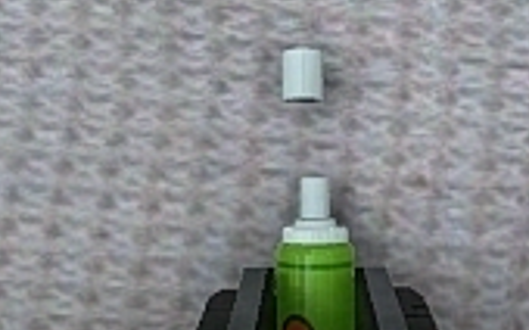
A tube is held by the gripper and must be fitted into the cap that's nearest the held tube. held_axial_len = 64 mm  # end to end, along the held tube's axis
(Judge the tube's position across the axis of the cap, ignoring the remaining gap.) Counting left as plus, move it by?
2.6 mm
